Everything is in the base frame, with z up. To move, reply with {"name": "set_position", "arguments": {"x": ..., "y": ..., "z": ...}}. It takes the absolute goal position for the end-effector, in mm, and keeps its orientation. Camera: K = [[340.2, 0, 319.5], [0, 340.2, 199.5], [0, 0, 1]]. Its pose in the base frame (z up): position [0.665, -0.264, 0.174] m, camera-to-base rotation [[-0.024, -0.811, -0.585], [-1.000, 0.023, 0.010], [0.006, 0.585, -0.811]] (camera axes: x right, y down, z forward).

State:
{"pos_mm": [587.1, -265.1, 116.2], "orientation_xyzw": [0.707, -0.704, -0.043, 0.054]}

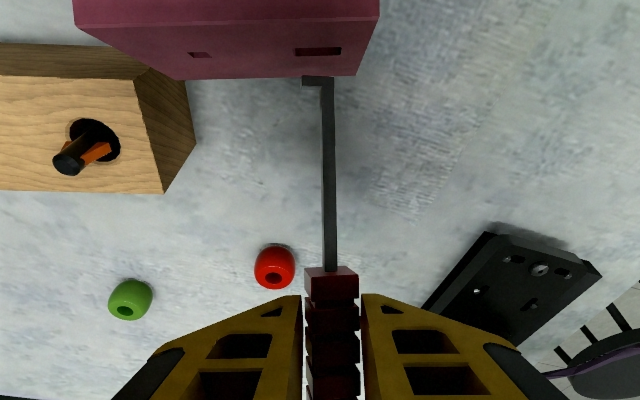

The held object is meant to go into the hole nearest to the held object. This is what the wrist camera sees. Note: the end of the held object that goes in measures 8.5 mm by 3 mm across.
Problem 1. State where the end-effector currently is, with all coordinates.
[587.1, -265.1, 116.2]

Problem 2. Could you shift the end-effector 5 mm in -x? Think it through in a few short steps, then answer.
Now at [587.1, -265.1, 116.2]
Move by [-5.0, 0.0, 0.0]
x: 587.1 - 5.0 = 582.1
y: -265.1 + 0.0 = -265.1
z: 116.2 + 0.0 = 116.2
=> {"name": "set_position", "arguments": {"x": 582.1, "y": -265.1, "z": 116.2}}
